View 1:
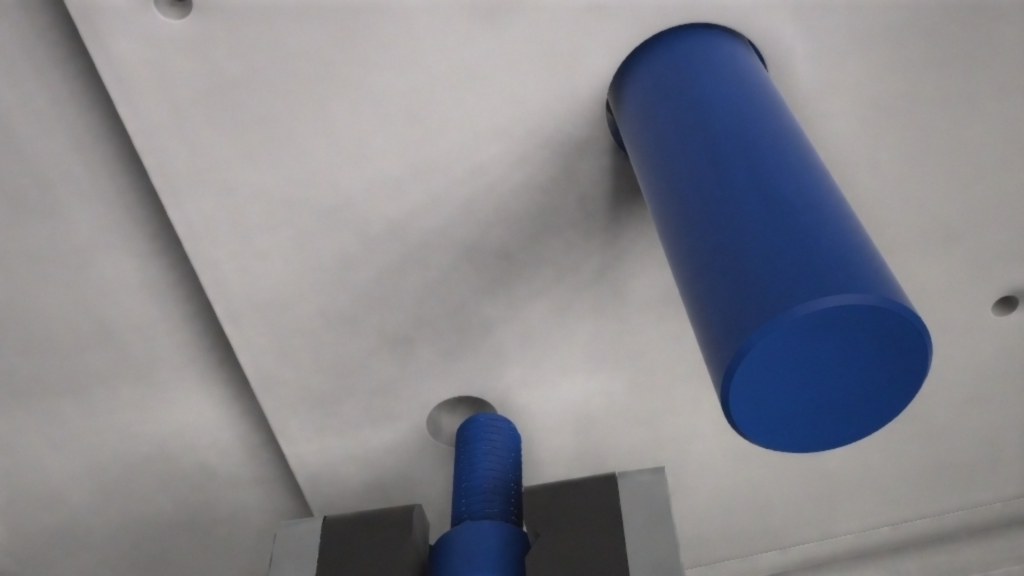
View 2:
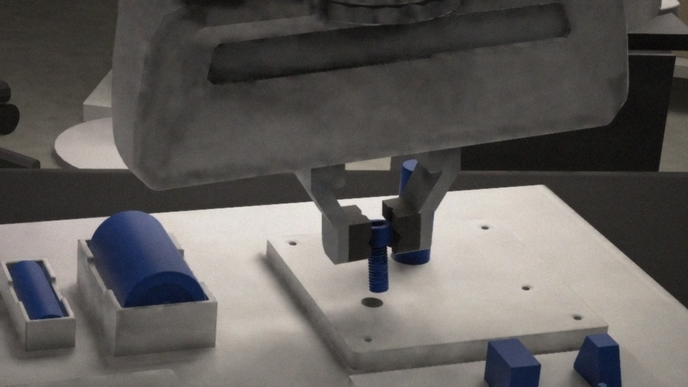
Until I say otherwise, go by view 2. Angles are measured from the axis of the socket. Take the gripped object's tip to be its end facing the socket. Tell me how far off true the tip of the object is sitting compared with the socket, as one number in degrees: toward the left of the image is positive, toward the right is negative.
-7.1°
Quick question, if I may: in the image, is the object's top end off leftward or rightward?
It is off 7.1° leftward.
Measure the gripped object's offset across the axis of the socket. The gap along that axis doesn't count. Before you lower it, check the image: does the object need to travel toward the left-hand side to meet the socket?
Yes
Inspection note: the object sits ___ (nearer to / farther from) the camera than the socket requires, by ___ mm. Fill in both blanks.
Farther from, 2 mm
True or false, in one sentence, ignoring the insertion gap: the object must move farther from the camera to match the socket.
False, it must not move farther from the camera.
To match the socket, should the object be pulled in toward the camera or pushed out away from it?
Pulled in
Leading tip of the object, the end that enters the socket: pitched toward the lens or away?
Toward the lens
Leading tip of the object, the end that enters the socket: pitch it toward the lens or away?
Away
